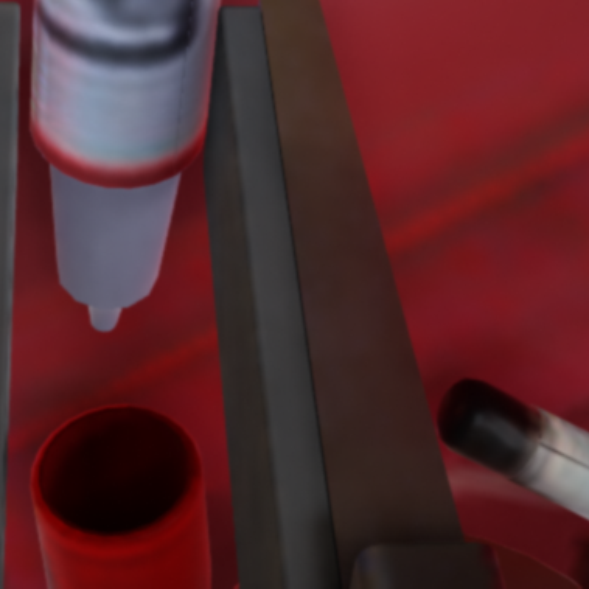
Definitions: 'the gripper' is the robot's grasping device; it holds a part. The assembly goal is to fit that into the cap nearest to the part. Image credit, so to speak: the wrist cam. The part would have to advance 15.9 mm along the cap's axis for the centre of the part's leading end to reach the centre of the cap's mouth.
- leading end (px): (103, 321)
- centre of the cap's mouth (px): (116, 469)
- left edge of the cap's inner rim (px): (42, 479)
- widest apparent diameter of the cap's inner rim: 147 px
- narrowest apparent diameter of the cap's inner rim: 119 px
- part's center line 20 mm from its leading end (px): (117, 162)
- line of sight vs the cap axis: 40°
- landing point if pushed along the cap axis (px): (117, 443)
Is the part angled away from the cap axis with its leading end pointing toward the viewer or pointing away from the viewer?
away
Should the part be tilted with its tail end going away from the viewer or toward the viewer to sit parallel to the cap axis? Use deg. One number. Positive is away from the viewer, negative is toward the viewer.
6
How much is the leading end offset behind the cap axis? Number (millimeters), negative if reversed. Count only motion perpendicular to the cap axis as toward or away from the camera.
2.9
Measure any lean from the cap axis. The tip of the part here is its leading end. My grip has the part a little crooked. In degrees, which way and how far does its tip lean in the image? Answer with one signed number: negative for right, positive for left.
8°
